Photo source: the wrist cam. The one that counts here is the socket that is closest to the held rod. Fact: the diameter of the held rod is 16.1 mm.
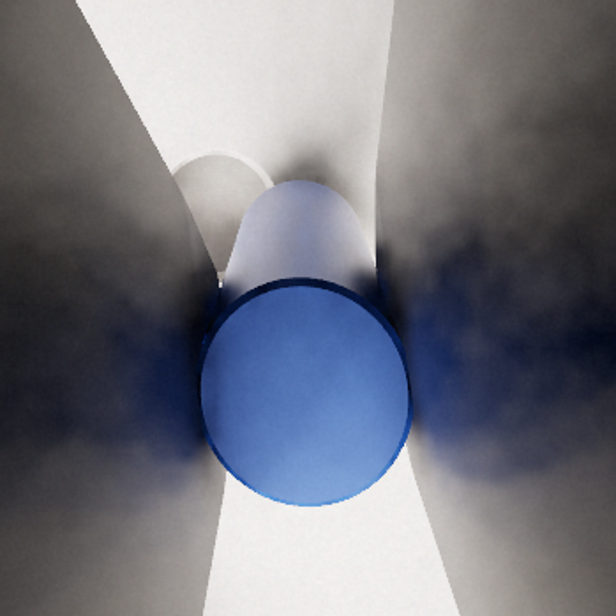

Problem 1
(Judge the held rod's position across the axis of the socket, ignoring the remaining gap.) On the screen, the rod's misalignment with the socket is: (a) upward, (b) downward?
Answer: (b) downward

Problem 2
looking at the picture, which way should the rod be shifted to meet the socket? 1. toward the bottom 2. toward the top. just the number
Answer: 2

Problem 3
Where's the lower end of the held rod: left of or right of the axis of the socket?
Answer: Right

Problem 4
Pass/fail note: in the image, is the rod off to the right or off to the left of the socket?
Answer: Off to the right

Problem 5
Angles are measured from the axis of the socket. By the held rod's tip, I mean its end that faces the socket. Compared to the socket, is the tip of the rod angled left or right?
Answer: Right.

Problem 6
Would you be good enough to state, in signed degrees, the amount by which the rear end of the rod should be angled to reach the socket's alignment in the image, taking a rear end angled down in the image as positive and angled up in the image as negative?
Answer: -9°

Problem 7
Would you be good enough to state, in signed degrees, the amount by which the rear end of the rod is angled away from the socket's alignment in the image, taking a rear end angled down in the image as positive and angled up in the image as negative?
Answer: +9°
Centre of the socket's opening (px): [217, 215]
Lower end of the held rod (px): [300, 243]
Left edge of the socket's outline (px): [154, 215]
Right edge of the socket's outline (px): [280, 215]

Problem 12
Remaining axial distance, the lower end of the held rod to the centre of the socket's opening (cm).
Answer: Hard to tell when looking along the axis: roughly 0.00 to 0.80 cm. A look from the side would settle it.
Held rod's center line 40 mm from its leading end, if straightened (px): [351, 273]
